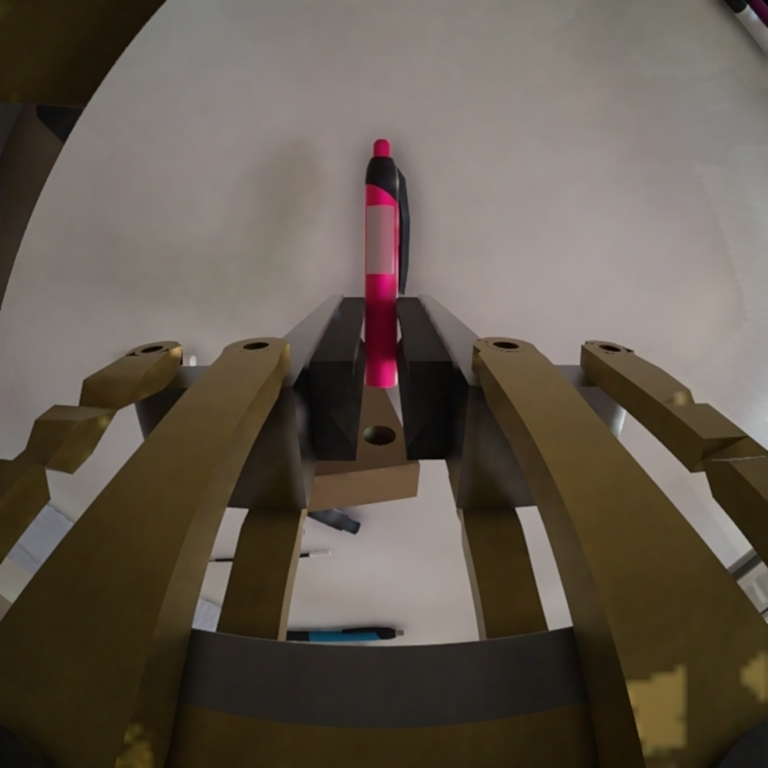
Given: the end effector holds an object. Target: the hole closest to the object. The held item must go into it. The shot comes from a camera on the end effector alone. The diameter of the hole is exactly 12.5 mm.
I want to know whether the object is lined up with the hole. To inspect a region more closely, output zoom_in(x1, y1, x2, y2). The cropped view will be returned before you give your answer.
zoom_in(280, 260, 520, 500)
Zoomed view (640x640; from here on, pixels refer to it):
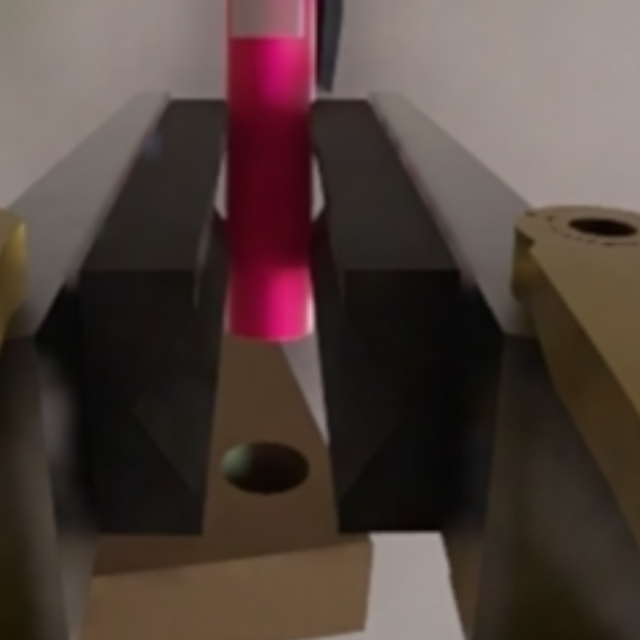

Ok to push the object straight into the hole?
Not yet. Swing the object's rear end 15.0° towards the camera, pivoting on its leading end. Then slide it straight in.

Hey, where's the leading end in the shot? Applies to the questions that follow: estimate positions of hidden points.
(269, 329)

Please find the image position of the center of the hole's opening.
(265, 467)

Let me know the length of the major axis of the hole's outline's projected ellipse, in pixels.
89

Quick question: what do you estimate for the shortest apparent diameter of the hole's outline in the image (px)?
53

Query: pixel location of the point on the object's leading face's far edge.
(269, 319)

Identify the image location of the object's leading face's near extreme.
(268, 340)

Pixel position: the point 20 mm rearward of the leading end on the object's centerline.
(269, 173)

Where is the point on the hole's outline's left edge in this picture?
(220, 466)

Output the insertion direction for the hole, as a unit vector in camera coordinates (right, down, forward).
[-0.02, 0.87, 0.49]

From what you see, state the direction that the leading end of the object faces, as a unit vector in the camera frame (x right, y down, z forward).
[0.00, 0.97, 0.25]

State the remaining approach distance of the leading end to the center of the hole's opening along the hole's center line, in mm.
22 mm

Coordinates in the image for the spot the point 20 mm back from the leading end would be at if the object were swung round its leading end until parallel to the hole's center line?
(272, 183)

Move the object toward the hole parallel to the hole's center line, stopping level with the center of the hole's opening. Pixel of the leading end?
(266, 468)

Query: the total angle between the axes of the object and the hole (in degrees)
15.0
